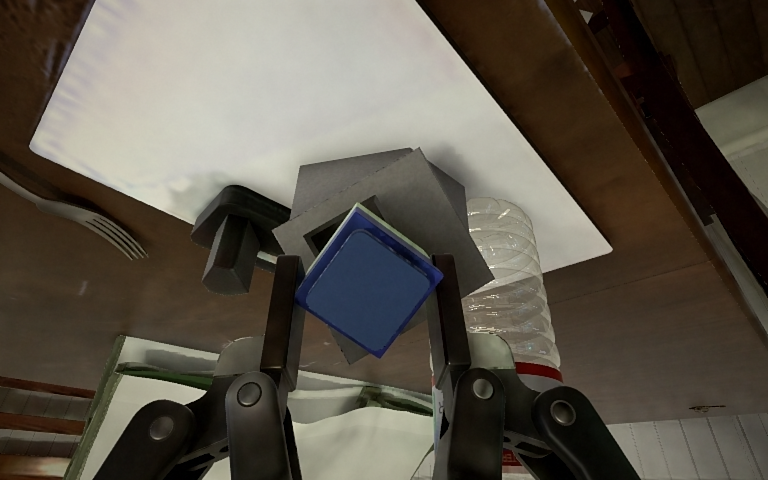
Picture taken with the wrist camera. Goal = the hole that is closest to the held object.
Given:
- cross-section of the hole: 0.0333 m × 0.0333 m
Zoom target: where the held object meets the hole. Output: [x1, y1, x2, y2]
[280, 140, 540, 400]
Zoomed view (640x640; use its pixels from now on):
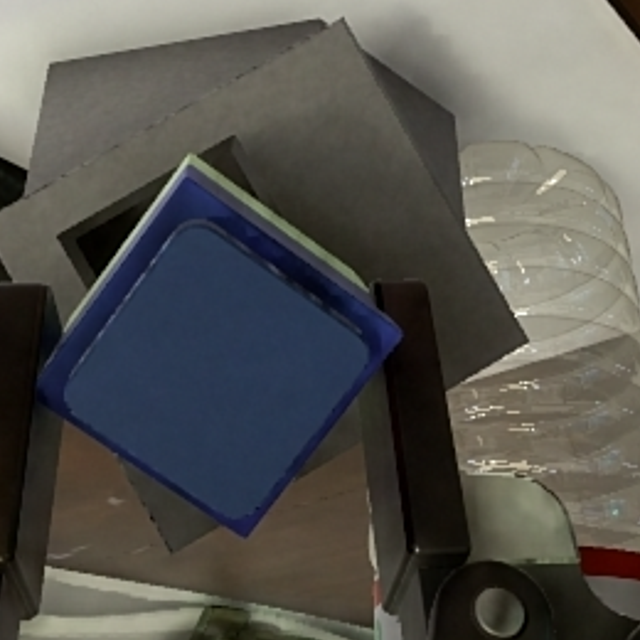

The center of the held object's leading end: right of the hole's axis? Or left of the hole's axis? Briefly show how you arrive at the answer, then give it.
Leading end at x=213, y=294, hole at x=197, y=273
Gap along the axis ≈ 6.1 mm
Pushed straight in, it lands at x=213, y=293
Its miss has a component of 15.8 px right
Scale that way ≈ 6.17 px/mm
Offset = 15.8 / 6.17 = 2.6 mm
Answer: Right

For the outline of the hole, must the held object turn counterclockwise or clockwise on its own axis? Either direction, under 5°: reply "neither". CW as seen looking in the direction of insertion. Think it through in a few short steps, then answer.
Across its leading end, its midline runs from x=129, y=235 to x=294, y=352
Matched to the hole, that would run from x=161, y=206 to x=263, y=379
So it's rolled about 24° counterclockwise
Answer: Clockwise

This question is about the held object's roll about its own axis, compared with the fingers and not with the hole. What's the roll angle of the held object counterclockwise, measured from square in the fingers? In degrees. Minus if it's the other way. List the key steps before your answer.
Across its leading end, its midline runs from x=129, y=235 to x=294, y=352
Square in the fingers, that would run from x=110, y=294 to x=314, y=294
So it's rolled about 36° clockwise
Answer: -36

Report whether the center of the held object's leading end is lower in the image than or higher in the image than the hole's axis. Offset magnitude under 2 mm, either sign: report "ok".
Lower

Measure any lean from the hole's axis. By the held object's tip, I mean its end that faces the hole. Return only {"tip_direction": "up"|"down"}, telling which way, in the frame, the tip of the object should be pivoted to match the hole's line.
{"tip_direction": "down"}

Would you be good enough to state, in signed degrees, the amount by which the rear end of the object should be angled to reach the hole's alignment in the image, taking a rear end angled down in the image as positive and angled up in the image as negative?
-11°
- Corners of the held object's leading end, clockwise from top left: x=190, y=151, x=355, y=272, x=235, y=430, x=70, y=317
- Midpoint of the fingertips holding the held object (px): x=214, y=309
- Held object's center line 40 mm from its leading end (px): x=216, y=368
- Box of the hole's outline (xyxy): [55, 133, 336, 414]
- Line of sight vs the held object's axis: 12°
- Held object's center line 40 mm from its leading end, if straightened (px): x=216, y=304
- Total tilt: 11°
